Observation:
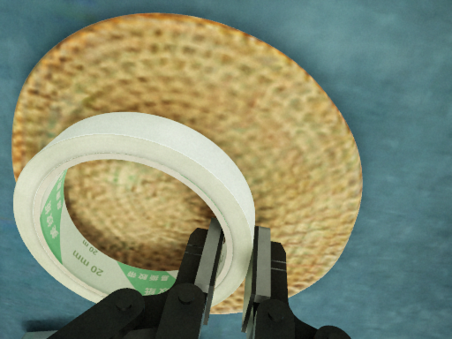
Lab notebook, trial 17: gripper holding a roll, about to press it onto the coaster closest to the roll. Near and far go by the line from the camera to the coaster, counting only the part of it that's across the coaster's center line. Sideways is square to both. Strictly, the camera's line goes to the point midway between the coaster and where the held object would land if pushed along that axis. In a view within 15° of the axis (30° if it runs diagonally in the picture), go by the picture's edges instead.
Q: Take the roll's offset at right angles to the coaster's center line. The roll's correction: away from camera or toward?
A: Toward the camera.
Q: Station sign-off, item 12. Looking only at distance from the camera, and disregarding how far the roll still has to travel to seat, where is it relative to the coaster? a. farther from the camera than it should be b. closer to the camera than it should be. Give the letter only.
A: a
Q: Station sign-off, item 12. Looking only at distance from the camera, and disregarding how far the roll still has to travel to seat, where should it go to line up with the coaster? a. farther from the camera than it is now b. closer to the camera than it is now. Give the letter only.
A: b
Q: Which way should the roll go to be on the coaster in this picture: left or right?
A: right
